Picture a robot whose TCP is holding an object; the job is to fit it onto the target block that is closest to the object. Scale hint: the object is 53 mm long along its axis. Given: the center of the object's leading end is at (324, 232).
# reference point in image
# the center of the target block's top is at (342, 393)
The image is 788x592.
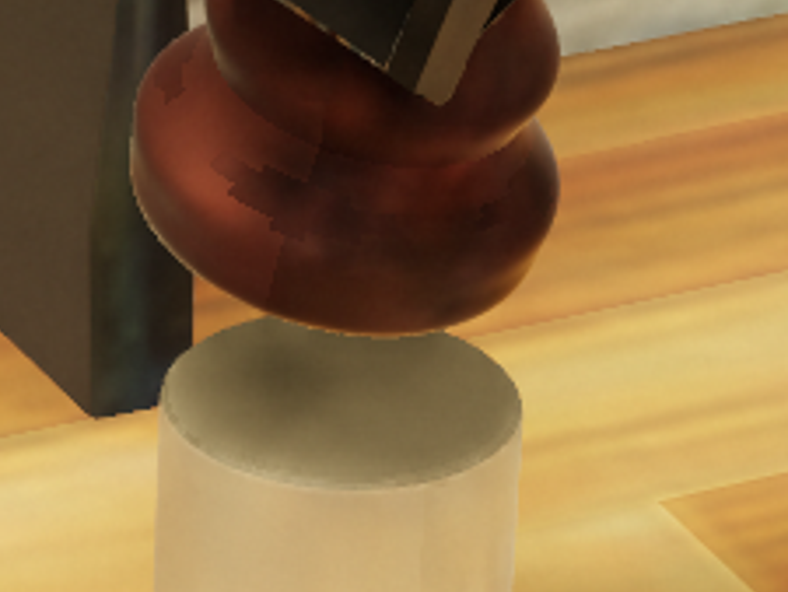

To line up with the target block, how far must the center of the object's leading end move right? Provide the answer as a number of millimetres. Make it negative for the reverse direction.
2.0
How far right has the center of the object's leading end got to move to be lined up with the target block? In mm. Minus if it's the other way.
2.0
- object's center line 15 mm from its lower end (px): (368, 75)
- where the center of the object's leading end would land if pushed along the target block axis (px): (316, 384)
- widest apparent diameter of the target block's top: 366 px
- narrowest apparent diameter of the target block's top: 177 px
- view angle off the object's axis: 56°
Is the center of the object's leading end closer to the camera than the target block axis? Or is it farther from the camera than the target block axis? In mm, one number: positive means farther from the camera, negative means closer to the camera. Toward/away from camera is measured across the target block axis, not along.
1.2
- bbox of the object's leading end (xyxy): [135, 118, 510, 351]
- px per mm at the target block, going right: 12.8
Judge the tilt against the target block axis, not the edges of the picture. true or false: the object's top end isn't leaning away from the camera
true
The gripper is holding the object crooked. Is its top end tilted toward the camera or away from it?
toward
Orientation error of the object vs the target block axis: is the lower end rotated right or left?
left
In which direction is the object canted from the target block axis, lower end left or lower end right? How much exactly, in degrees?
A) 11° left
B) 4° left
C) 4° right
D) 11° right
A
